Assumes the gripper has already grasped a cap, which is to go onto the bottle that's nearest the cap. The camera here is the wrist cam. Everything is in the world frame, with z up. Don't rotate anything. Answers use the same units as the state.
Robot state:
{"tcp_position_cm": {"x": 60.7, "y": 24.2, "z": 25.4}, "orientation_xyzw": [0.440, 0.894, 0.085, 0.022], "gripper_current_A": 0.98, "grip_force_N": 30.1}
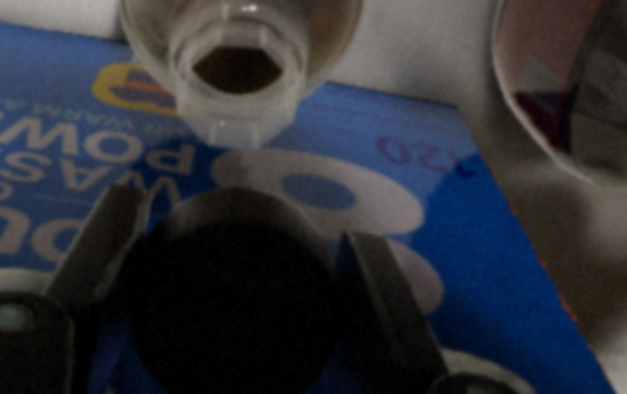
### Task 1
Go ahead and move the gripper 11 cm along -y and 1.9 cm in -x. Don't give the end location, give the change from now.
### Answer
{"x": -1.9, "y": -11.0, "z": 0.0}
